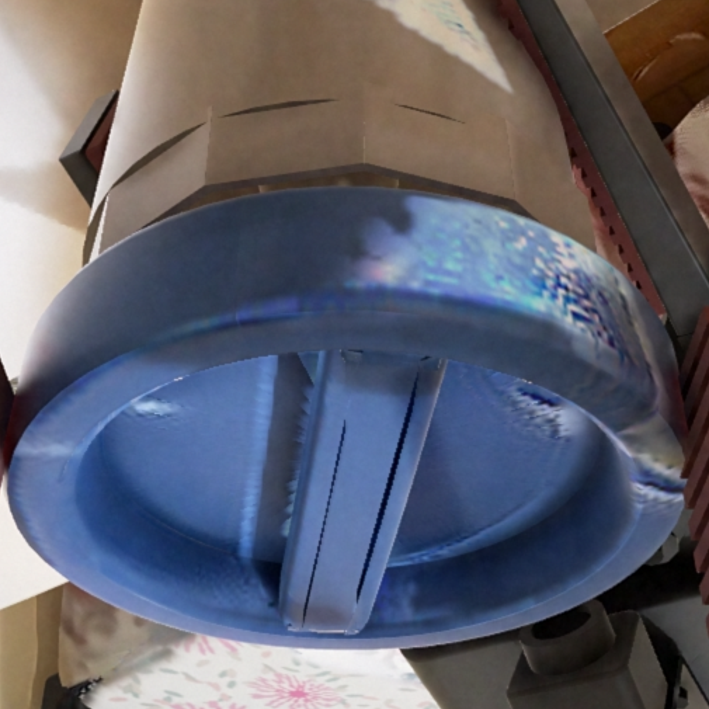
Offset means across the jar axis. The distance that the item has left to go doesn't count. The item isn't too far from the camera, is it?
No, it isn't.
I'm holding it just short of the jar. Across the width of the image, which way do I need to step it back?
To the left.
